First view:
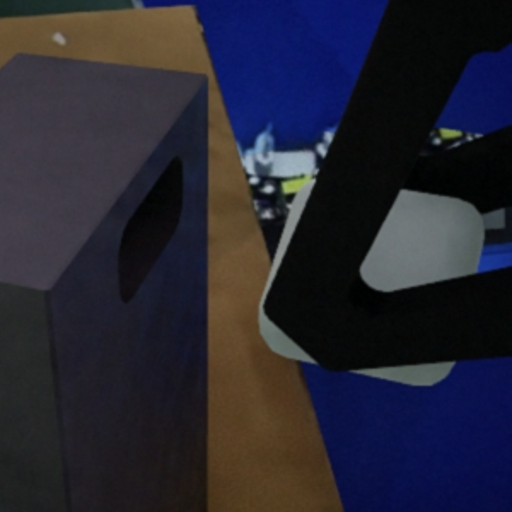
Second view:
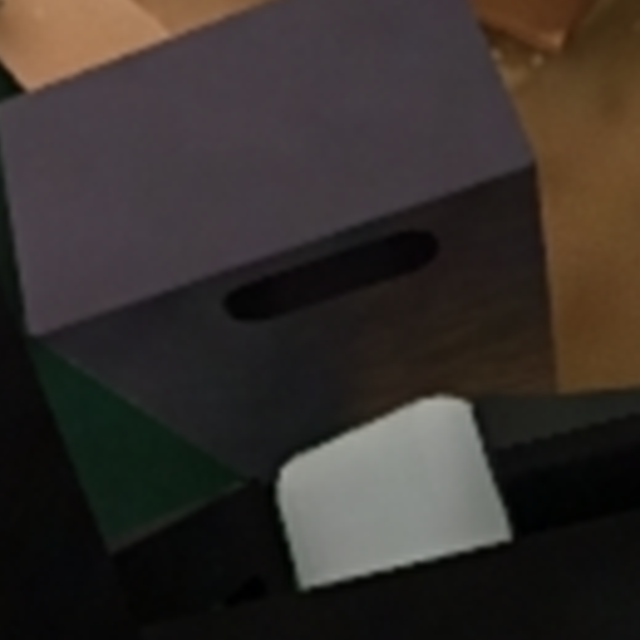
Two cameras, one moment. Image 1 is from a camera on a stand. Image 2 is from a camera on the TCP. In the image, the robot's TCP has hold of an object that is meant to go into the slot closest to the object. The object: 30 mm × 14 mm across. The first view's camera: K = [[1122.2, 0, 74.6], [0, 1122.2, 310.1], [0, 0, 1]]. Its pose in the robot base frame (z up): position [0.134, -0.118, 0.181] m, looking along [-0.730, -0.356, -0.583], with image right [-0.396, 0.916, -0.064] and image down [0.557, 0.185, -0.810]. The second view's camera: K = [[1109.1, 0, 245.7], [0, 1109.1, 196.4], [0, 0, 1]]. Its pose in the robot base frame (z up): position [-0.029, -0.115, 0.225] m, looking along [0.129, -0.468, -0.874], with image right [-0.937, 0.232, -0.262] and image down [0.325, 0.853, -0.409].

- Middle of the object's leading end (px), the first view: [276, 260]
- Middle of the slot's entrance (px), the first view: [152, 227]
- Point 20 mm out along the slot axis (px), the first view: [269, 247]
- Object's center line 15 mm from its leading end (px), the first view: [370, 278]
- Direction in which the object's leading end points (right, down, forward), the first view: [-0.92, -0.20, 0.34]
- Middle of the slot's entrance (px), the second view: [331, 278]
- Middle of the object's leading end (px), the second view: [371, 428]
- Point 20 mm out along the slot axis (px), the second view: [371, 413]
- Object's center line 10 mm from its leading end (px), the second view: [393, 502]
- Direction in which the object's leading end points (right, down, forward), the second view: [-0.24, -0.86, 0.45]
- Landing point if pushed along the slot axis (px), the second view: [328, 284]
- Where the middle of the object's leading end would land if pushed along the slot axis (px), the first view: [151, 238]
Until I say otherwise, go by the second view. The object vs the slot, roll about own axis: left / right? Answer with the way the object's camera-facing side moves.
Left
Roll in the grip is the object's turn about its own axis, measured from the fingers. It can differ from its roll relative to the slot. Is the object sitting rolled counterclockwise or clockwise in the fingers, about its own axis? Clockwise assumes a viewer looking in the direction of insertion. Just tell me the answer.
Counterclockwise
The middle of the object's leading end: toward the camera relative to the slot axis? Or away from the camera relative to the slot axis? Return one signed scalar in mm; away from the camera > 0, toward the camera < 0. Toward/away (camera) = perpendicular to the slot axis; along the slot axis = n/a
1.8
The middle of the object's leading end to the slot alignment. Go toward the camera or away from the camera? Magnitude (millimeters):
Toward, 1.8 mm
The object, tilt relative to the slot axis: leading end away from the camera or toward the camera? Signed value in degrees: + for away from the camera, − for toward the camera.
-1
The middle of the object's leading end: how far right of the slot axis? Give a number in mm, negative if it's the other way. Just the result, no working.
-0.6
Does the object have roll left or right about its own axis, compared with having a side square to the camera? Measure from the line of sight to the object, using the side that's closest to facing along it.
Left
